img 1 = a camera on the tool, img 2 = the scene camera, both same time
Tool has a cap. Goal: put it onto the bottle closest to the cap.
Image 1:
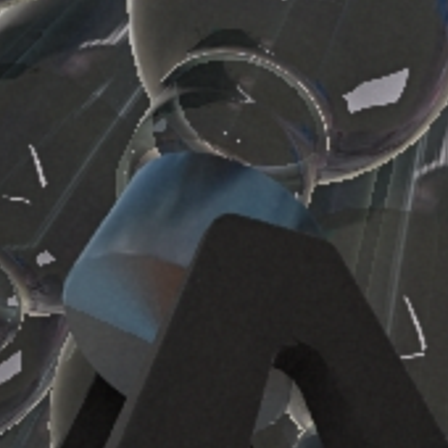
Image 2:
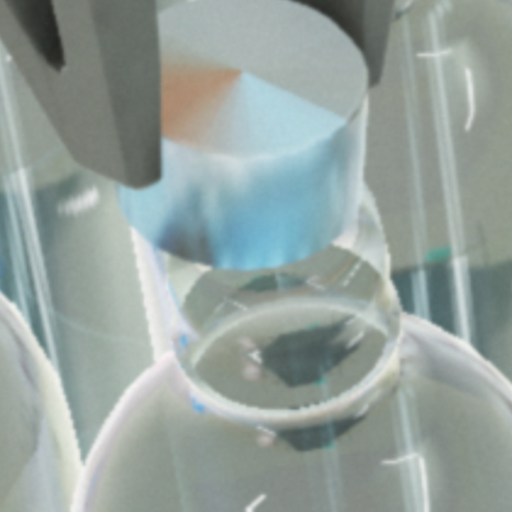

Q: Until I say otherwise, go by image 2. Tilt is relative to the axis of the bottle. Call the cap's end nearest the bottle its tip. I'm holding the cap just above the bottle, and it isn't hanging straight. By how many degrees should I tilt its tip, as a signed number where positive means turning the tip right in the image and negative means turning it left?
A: 9°

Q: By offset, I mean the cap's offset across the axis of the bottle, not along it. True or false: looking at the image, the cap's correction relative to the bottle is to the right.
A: True

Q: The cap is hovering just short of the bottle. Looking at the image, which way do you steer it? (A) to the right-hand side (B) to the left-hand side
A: A

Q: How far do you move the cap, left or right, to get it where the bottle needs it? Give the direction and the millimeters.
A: 2.9 mm right

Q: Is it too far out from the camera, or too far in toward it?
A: Too far out from the camera, 3.4 mm.

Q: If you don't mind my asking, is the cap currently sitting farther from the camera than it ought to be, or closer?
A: farther

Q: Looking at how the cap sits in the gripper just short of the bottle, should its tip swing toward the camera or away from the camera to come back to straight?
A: Its tip should swing 2° away from the camera.
